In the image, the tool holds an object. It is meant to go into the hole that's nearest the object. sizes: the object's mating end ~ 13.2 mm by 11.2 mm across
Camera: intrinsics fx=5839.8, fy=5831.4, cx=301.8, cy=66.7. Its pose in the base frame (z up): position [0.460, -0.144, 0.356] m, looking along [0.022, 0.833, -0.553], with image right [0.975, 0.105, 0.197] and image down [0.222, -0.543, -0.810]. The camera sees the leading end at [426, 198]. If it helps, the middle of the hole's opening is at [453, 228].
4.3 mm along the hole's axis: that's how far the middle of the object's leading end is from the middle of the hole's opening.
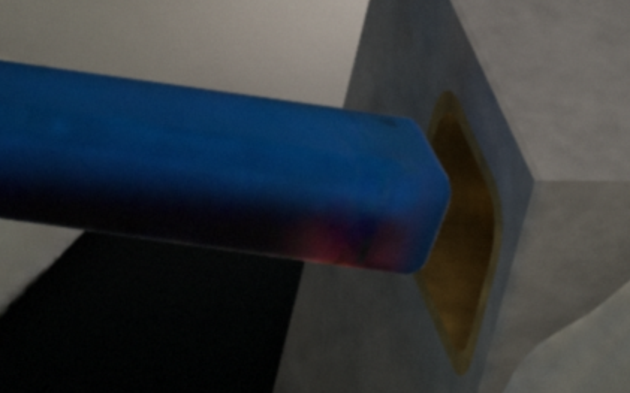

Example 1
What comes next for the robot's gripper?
Swing the object's rear end 7° toward the bottom of the picture and 7° away from the viewer, pivoting on its leading end. Turn it 6° clockwise, as seen from its rear end. Move the object 2.8 mm toward the bottom of the picture and 4.5 mm away from the viewer. Then slide it straight in.
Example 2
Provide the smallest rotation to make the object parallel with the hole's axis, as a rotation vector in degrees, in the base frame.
[3, -9, -1]
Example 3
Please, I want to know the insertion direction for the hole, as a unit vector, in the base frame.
[0.94, 0.35, 0.00]
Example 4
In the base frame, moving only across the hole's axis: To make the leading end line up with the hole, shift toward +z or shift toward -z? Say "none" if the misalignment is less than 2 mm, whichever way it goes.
-z
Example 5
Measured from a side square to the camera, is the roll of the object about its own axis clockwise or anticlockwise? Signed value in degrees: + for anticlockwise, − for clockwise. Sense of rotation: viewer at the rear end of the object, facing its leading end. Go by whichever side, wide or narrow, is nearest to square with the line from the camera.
-28
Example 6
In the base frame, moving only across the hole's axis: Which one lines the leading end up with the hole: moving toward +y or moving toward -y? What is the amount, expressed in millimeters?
1.8 mm +y
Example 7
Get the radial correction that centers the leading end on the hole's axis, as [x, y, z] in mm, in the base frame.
[-0.7, 1.8, -5.0]
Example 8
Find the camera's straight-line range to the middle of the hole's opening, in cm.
54.0 cm
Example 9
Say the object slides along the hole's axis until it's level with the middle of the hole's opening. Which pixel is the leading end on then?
[470, 198]
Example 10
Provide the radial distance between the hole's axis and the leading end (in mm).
5.3
